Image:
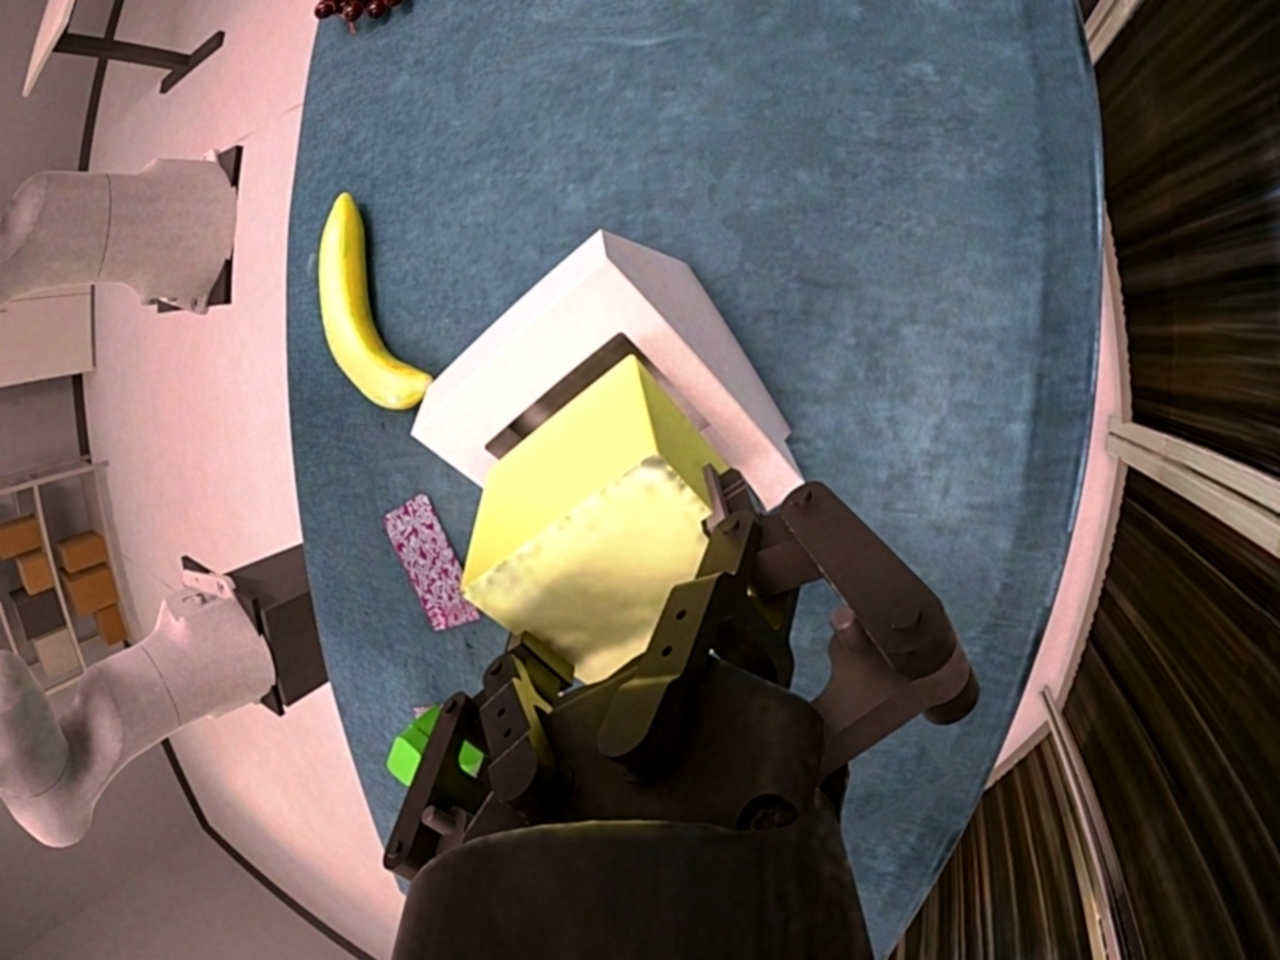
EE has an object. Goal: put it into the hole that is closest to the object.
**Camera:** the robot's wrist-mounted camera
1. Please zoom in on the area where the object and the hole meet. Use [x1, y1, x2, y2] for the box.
[270, 260, 830, 820]
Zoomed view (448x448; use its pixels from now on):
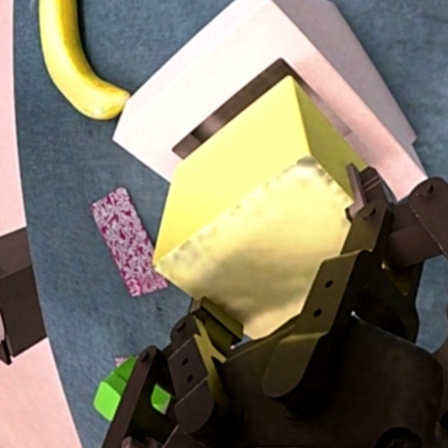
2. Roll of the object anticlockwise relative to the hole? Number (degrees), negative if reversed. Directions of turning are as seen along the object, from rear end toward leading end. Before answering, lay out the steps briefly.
Across its leading end, its midline runs from x=223, y=212 to x=337, y=129
Matched to the hole, that would run from x=225, y=214 to x=335, y=128
So it's rolled about 2° clockwise
So: -2
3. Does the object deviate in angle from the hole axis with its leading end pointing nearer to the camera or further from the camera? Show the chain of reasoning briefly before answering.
If it were straight, the object would be seen about 39° from end-on
It's seen about 31° from end-on
Its rear end leans 39 - 31 = 8° nearer to the camera, so its leading end points further from the camera
So: further
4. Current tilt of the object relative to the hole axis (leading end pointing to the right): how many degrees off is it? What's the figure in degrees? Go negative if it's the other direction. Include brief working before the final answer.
Leading end at x=277, y=173
50 mm back along its center line: x=285, y=240
If it were straight, that would be at x=287, y=252
The difference has a component of 0.6 px to the left
At about 2.55 px/mm, that's 0.6 / 2.55 = 0.2 mm
Its rear end leans asin(0.2 / 50) = 0° that way
So: 0
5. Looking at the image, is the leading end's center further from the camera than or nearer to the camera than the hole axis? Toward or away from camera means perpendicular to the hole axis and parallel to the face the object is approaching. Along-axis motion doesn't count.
further
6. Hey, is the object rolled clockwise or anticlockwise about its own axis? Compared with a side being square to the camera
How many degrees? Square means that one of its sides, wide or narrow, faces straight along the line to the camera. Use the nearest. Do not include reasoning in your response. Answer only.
34° anticlockwise
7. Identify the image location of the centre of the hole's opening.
x=272, y=150
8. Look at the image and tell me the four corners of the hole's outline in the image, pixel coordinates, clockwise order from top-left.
x=169, y=149, x=280, y=55, x=372, y=152, x=266, y=223
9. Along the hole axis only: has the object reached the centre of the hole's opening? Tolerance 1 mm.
no
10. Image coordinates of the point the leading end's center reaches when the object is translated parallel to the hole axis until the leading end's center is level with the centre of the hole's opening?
x=275, y=155
